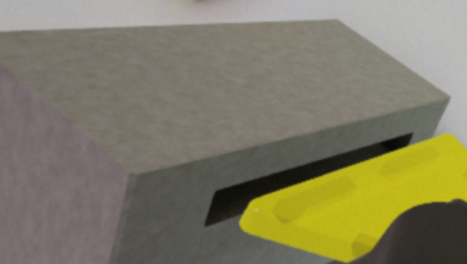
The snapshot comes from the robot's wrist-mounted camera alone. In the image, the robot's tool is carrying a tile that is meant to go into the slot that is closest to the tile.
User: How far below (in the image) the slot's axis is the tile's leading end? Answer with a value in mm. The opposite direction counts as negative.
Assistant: -5.6

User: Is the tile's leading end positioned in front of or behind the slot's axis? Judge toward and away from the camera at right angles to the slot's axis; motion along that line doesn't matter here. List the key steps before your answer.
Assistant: Leading end at [362, 168], slot at [326, 171]
Gap along the axis ≈ 17.7 mm
Pushed straight in, it lands at [301, 122]
Its miss has a component of 49.5 px toward the viewer
Scale that way ≈ 2.06 px/mm
Offset = 49.5 / 2.06 = 24.0 mm
Answer: in front

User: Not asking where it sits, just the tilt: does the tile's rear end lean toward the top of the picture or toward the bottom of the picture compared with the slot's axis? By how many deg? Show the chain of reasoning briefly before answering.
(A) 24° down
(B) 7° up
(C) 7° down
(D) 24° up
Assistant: Leading end at [362, 168]
10 mm back along its center line: [395, 200]
If it were straight, that would be at [398, 195]
The difference has a component of 6.2 px toward the bottom of the picture
At about 4.86 px/mm, that's 6.2 / 4.86 = 1.3 mm
Its rear end leans asin(1.3 / 10) = 7° that way, so its leading end points toward the top of the picture
Answer: C

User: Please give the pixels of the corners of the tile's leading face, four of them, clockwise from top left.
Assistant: [246, 200], [449, 131], [437, 147], [233, 222]

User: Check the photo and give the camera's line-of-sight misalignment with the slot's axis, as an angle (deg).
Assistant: 64°

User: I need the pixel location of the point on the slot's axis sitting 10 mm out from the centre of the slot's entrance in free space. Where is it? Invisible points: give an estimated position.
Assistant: [356, 194]
